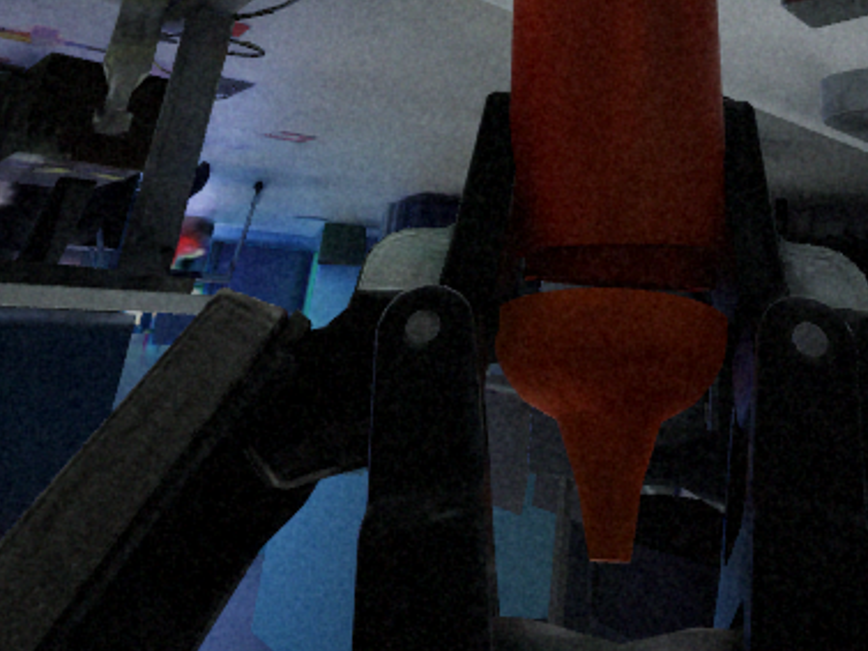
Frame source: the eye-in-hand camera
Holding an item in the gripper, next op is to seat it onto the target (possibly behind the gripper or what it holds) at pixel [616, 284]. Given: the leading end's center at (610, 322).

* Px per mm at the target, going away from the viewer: 0.3
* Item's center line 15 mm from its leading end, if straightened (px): (604, 436)
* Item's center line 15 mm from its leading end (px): (605, 435)
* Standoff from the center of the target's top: 5 mm
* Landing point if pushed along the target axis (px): (612, 284)
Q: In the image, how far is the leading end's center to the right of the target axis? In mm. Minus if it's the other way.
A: -1
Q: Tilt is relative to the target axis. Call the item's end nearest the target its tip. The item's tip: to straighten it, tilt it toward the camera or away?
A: Toward, by 16°.
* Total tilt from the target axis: 16 deg
